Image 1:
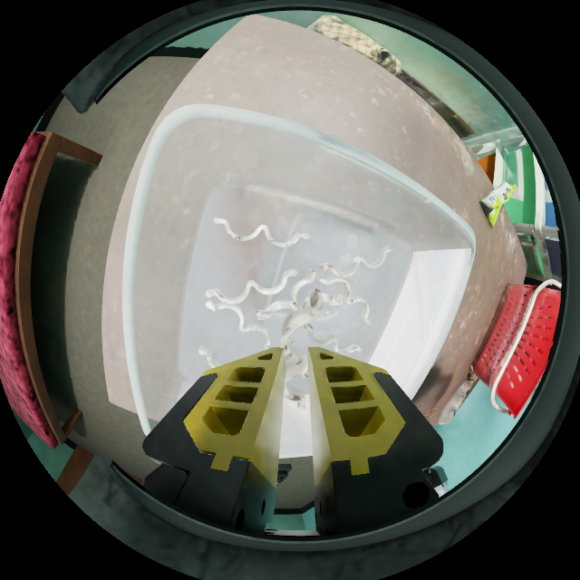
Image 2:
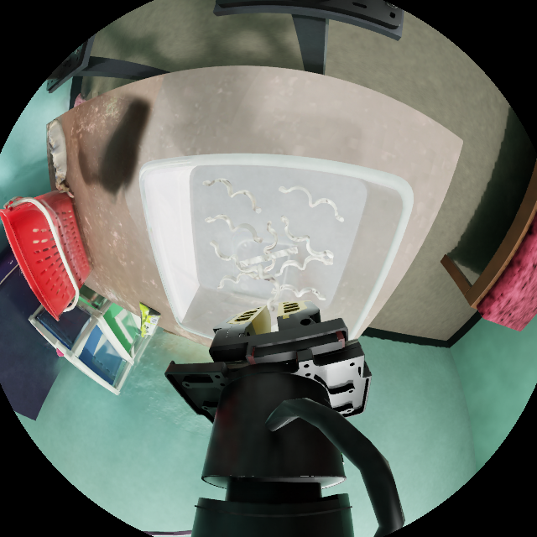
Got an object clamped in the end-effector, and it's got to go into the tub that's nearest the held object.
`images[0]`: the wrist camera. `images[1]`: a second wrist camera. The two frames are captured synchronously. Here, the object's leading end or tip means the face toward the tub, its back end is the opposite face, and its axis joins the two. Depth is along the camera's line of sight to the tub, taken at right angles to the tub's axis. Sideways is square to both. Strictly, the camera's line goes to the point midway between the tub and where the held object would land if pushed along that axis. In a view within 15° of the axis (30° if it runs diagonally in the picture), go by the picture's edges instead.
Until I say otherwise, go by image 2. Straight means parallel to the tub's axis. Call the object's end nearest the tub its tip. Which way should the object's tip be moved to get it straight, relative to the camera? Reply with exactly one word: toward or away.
toward
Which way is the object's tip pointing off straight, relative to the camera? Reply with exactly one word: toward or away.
away
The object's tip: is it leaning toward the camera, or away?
away
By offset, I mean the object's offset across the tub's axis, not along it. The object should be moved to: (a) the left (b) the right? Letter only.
a
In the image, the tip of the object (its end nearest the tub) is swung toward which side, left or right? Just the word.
left
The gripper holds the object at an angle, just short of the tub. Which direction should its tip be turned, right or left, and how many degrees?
Right, 7 degrees
